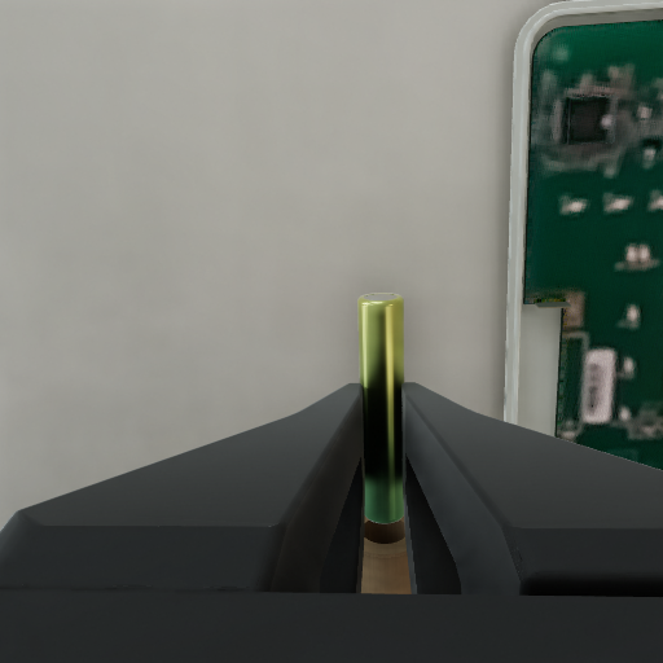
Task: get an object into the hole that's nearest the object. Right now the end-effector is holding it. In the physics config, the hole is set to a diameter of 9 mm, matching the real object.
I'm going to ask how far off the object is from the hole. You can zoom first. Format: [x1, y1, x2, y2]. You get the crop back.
[280, 370, 550, 640]
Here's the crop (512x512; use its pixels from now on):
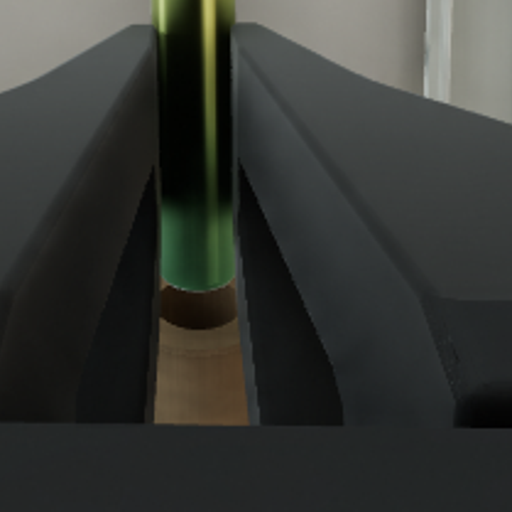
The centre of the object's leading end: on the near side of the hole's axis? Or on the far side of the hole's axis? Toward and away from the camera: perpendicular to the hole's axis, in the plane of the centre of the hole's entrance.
near side
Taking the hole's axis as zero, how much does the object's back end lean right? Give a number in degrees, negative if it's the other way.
1
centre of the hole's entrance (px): x=198, y=303
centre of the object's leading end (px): x=197, y=279
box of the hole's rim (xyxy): [155, 278, 242, 329]
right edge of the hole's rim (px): x=242, y=302
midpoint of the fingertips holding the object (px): x=194, y=86
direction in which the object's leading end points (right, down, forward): [0.04, 0.97, 0.26]
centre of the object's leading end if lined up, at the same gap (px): x=196, y=249
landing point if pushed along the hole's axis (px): x=199, y=334
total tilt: 2 deg
